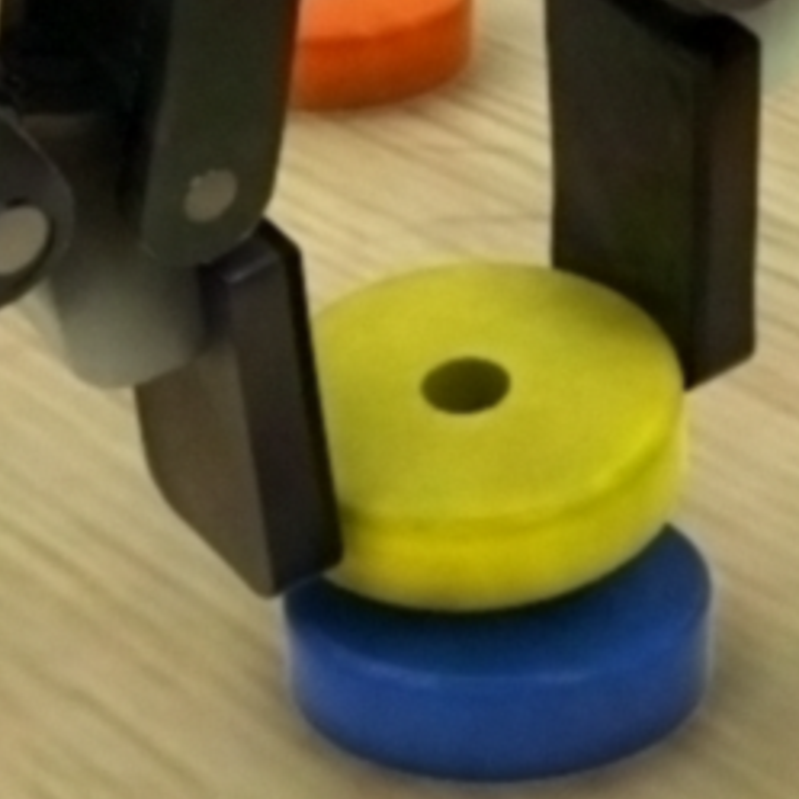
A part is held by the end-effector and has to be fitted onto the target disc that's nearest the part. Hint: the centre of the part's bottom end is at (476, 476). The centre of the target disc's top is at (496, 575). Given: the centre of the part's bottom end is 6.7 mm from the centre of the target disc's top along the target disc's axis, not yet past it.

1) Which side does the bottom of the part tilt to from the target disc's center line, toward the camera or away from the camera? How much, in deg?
Away, 13°
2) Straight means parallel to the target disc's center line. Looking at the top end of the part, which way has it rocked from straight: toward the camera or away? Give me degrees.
Toward the camera, 13°
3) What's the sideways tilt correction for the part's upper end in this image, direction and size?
Right, 3°
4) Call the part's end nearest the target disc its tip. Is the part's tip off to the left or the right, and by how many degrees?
The right, 3°
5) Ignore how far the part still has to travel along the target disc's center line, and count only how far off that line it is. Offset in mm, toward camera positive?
-5.7 mm
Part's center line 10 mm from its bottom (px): (468, 387)
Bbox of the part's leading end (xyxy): [267, 347, 686, 617]
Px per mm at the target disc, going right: 11.5
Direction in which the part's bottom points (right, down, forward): [0.09, 0.76, 0.64]
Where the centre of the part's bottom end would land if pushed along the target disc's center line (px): (478, 544)
